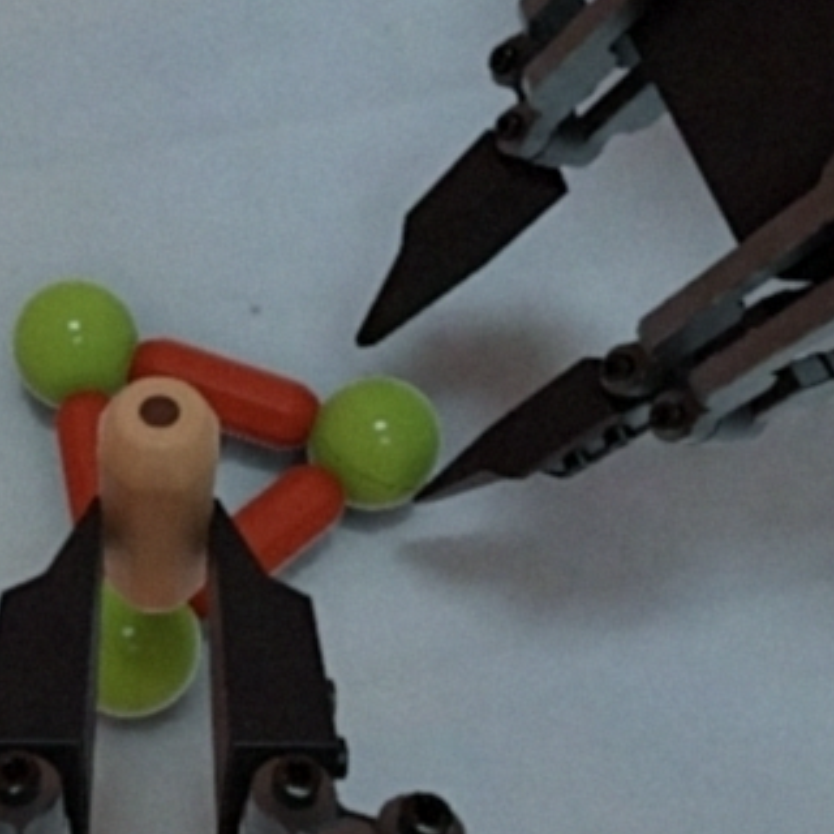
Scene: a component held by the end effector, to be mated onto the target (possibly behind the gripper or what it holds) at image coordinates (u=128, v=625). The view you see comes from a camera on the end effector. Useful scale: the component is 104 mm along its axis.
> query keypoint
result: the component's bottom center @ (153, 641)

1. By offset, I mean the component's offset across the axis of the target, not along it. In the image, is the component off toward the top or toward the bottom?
Bottom

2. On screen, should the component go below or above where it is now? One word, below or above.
above

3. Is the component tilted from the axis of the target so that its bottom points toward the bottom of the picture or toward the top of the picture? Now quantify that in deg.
11° down

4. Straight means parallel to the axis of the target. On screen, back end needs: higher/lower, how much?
Lower, 11°

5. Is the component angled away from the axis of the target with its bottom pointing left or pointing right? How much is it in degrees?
1° right

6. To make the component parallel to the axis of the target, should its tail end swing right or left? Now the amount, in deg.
1° right
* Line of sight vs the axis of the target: 15°

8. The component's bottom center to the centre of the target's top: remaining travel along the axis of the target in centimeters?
Can't tell exactly when looking along the axis: probably 0.3 to 2.4 cm. A look from the side would help.
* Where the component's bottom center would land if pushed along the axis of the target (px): (152, 649)
